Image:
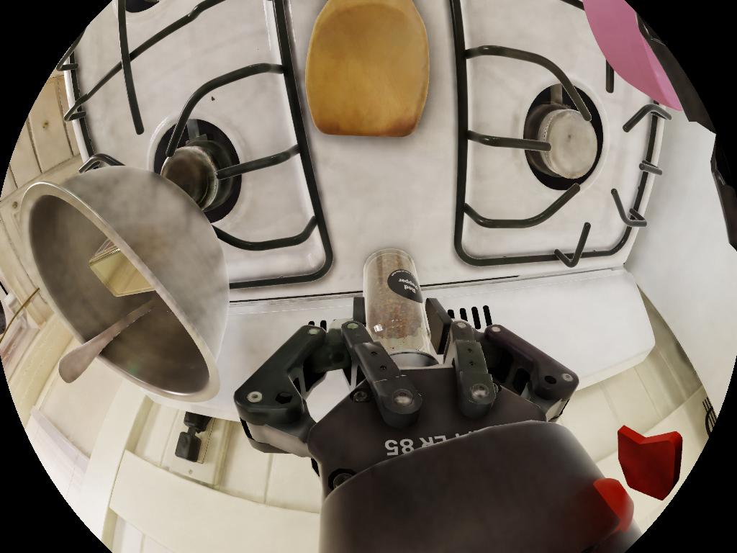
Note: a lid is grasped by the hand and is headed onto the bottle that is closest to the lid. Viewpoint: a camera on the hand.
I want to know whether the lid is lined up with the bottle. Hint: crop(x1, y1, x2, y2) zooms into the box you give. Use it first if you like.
crop(330, 270, 470, 410)
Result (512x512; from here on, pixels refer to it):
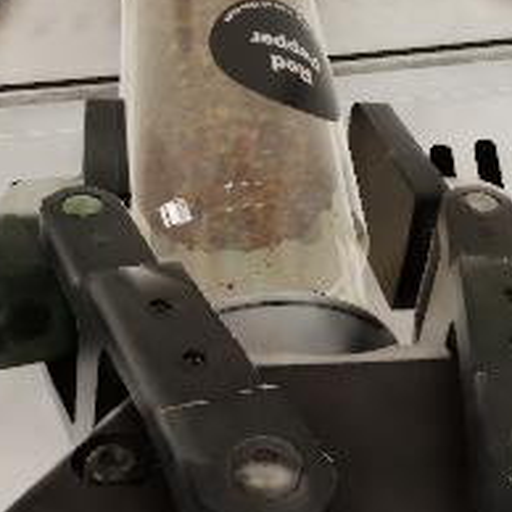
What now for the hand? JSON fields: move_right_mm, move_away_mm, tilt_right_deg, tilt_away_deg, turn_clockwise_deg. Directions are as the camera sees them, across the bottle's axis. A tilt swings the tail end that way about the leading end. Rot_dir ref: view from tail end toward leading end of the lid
{"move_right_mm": -0.5, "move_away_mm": -0.1, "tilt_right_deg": -3, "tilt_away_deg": 9, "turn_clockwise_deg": 0}
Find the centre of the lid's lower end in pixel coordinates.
[258, 392]
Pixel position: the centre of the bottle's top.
[251, 341]
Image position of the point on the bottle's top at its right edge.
[372, 327]
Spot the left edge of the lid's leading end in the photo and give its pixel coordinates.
[111, 411]
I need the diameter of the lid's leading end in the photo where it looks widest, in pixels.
297 px
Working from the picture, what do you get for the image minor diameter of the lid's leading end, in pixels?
180 px
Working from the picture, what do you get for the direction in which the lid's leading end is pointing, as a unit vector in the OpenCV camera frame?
[-0.04, -0.48, 0.88]
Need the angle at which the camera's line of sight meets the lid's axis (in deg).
52 degrees
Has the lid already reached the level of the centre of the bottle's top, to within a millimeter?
No
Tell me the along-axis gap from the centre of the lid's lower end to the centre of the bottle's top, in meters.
0.0095 m
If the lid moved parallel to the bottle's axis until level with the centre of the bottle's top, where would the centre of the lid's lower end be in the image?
[254, 341]
